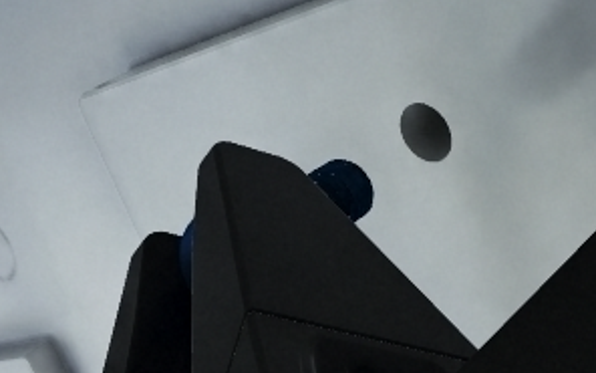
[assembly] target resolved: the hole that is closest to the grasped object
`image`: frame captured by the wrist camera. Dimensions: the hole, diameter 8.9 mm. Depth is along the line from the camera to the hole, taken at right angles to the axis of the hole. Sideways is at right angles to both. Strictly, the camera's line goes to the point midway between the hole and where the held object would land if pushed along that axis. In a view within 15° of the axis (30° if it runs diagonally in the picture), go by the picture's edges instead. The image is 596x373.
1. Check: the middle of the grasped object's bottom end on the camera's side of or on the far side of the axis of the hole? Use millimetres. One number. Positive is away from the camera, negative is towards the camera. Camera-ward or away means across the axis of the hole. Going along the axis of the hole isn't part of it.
-9.8
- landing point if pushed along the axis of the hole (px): (468, 108)
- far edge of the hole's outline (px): (406, 145)

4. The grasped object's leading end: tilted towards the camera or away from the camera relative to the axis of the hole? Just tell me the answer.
away

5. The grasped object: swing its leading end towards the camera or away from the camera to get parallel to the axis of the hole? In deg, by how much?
14.3 degrees towards
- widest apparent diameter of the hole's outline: 63 px
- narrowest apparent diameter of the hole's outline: 45 px
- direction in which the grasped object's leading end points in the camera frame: [0.44, -0.23, 0.87]
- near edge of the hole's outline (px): (444, 120)
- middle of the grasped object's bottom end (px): (345, 189)
